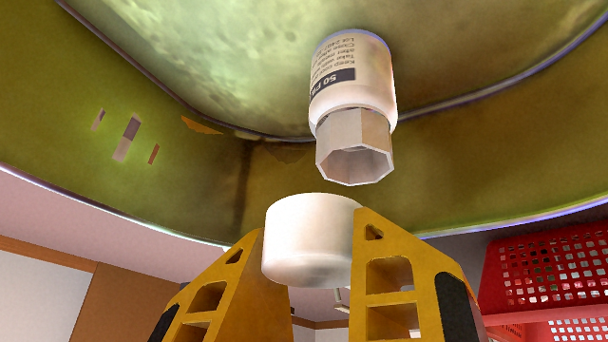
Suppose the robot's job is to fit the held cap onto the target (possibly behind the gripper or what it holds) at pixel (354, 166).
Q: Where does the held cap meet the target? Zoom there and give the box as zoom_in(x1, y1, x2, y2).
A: zoom_in(180, 80, 420, 320)
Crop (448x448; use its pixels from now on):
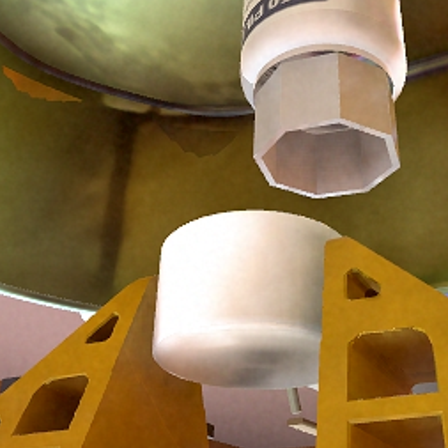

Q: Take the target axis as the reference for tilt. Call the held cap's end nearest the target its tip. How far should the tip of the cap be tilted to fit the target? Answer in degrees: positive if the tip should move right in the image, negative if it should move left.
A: +2°

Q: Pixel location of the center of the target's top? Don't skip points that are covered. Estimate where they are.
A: (326, 162)

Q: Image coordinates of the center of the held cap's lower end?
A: (255, 256)

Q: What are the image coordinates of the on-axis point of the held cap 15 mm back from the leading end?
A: (255, 335)

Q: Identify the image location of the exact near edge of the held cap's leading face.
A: (250, 208)

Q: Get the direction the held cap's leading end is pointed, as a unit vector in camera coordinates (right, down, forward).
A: [0.02, -0.83, 0.55]

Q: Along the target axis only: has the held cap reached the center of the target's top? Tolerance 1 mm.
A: no

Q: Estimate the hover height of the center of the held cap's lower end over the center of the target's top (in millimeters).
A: 21 mm

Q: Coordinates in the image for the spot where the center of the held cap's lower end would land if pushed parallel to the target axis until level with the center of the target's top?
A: (259, 159)
